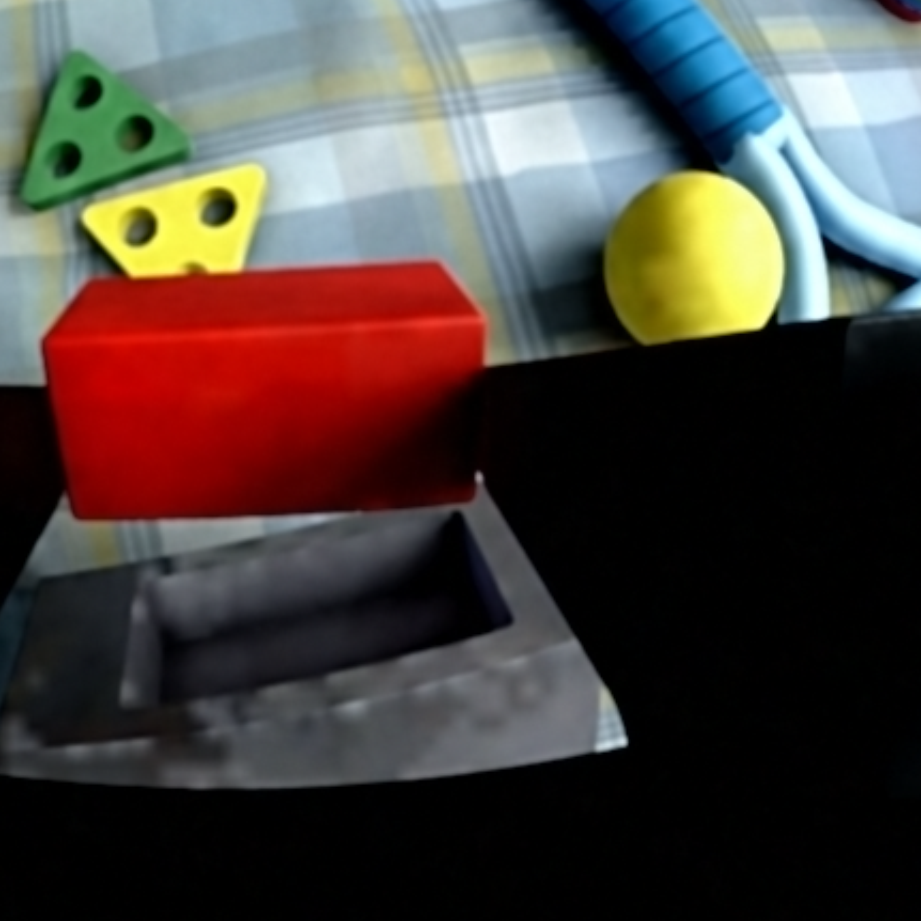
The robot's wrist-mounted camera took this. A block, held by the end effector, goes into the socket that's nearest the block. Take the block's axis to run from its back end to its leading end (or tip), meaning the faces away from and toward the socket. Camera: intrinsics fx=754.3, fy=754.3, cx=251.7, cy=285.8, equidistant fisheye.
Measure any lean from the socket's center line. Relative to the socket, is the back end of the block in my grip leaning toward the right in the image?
Yes
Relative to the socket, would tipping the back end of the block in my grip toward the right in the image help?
No
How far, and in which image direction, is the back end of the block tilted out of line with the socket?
10.3° to the right
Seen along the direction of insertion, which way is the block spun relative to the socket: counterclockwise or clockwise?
It's spun clockwise.
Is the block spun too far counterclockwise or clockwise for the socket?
Clockwise
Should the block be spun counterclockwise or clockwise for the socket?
Counterclockwise
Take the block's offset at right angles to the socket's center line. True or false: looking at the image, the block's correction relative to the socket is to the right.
False
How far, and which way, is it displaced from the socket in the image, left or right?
1 mm right
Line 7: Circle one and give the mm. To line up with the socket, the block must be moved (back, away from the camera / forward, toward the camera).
Forward, toward the camera, 4 mm
